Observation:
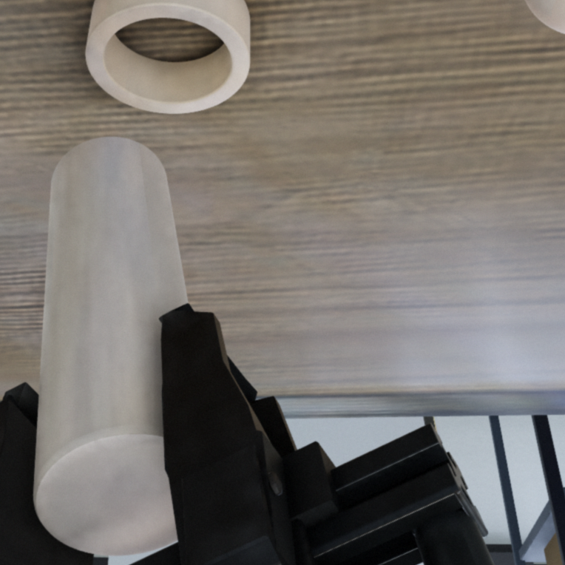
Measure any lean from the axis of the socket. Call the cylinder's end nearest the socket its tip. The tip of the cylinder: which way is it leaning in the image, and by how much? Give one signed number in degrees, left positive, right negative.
6°
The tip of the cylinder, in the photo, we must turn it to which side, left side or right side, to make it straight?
right
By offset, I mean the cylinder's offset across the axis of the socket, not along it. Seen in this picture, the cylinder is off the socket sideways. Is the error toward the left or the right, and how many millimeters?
Toward the left, 11.1 mm
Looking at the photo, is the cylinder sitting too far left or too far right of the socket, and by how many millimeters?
Too far left, 11.1 mm
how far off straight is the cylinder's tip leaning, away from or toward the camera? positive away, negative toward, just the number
+25°
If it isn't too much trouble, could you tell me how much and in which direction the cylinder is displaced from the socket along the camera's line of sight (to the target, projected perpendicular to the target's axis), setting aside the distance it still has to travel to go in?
24.0 mm away from the camera
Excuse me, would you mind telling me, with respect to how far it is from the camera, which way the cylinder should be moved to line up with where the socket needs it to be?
Nearer the camera
